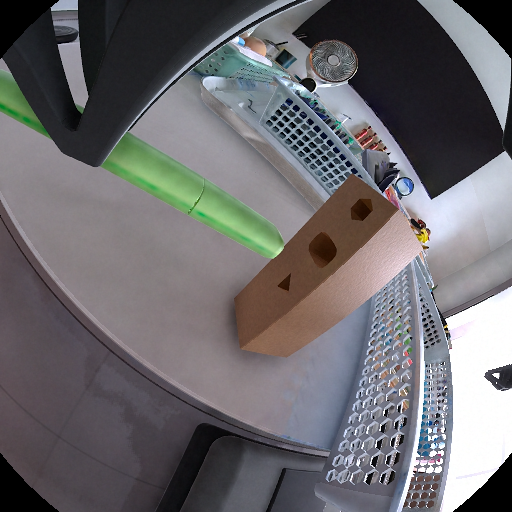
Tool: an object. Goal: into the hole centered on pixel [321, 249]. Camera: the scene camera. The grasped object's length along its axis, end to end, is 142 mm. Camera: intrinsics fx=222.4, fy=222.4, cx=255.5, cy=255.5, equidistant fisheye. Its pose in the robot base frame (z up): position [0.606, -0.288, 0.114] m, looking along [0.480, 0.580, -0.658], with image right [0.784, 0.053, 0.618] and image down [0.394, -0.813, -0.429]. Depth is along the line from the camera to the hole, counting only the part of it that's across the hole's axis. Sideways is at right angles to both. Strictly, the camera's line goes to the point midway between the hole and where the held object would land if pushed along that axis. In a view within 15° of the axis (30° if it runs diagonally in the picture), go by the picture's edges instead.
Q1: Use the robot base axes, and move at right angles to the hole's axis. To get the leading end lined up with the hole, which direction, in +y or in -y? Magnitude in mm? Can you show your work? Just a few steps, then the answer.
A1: Move down in the image ≈ -8.5 mm, along [0.00, -0.64, -0.77]
Move away from the camera ≈ -2.1 mm, along [0.00, 0.77, -0.64]
y: -8.5 × -0.64 + -2.1 × 0.77 = 3.8 mm
Answer: +y, 3.8 mm

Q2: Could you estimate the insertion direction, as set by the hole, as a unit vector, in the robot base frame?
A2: [1.00, 0.00, 0.00]

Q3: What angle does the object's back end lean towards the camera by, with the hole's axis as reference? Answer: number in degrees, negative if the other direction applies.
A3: +4

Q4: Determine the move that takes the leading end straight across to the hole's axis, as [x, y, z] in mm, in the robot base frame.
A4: [0.0, 3.8, 7.9]

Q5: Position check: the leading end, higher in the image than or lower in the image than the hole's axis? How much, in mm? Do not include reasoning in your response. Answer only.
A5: Lower, 8.5 mm

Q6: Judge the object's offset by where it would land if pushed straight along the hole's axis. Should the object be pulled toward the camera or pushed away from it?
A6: pulled

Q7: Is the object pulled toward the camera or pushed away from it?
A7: pushed
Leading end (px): (275, 244)
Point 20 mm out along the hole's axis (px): (290, 228)
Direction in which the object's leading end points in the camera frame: [0.74, 0.41, 0.54]
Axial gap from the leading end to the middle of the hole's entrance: 20.5 mm
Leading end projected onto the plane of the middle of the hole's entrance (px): (309, 263)
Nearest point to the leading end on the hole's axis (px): (289, 227)
